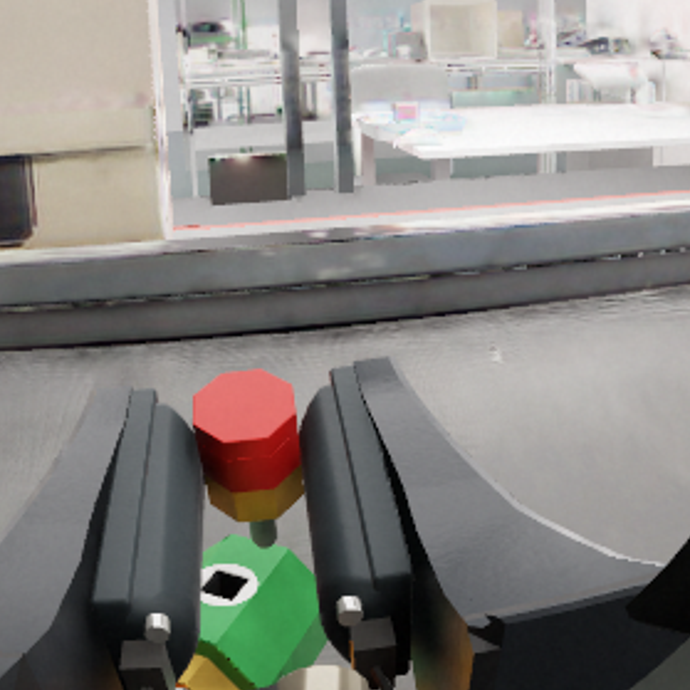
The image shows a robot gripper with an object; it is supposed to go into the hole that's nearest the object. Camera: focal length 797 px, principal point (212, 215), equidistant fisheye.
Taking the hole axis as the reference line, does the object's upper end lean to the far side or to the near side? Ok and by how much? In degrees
near side, 17°
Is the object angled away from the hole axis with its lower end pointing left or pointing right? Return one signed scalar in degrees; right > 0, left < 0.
5
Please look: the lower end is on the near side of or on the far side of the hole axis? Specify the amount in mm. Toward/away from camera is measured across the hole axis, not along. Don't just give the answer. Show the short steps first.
Lower end at (265, 541), hole at (224, 584)
Gap along the axis ≈ 9.9 mm
Pushed straight in, it lands at (266, 581)
Its miss has a component of 0.2 px to the far side
Scale that way ≈ 3.19 px/mm
Offset = 0.2 / 3.19 = 0.1 mm
Final answer: far side, 0.1 mm
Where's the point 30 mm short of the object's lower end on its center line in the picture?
(248, 434)
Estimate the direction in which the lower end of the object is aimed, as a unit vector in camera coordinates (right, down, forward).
[0.14, 0.86, 0.50]
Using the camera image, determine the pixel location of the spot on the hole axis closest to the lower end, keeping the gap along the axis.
(221, 544)
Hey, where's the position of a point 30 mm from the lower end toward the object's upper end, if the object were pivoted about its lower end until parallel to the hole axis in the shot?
(259, 401)
